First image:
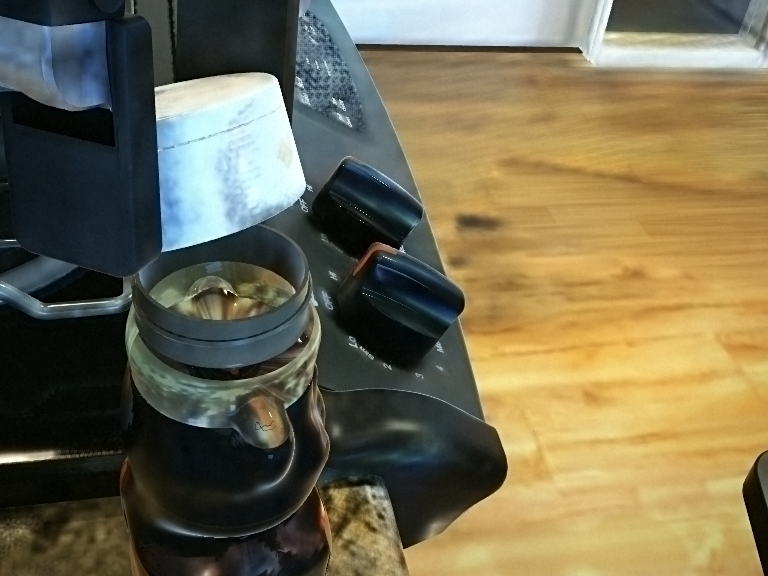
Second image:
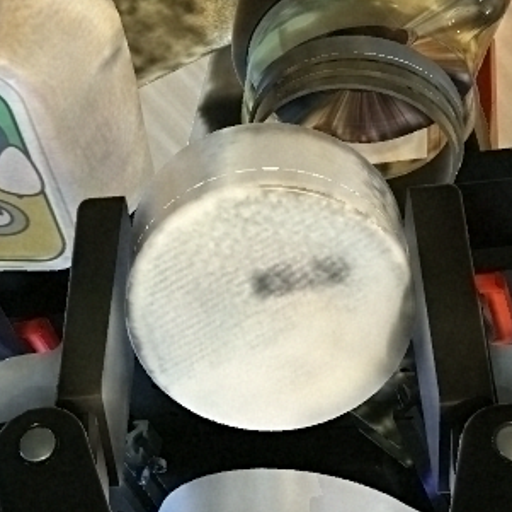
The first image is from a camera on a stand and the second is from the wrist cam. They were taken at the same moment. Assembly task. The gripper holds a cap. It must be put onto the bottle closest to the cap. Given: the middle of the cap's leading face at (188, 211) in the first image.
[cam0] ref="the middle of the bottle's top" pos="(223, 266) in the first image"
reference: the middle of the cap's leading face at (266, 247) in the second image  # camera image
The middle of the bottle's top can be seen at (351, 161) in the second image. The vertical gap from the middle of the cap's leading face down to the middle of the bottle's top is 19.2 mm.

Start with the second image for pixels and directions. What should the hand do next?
Tilt the cap's rear end 7° left and 22° away from the camera, pivoting on its leading end. Shift the cap 11 mm right. Then push it straight on.

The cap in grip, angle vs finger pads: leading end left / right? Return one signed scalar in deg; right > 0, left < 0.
0

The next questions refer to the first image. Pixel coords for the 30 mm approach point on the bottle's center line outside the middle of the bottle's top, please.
(221, 127)

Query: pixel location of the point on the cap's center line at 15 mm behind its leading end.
(163, 125)

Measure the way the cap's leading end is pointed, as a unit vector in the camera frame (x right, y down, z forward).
[0.19, 0.91, 0.37]

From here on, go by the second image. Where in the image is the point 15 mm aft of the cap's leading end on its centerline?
(268, 299)

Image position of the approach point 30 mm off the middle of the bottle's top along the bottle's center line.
(335, 312)

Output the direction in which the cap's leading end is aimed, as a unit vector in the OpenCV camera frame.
[0.06, -0.42, 0.91]

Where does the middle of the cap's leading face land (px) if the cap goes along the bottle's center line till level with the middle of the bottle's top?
(281, 156)

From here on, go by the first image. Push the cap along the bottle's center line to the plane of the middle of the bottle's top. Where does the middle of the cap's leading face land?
(192, 299)

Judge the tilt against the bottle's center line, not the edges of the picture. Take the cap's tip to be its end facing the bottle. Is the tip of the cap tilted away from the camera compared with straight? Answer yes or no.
no

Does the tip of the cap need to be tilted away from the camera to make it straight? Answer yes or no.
yes
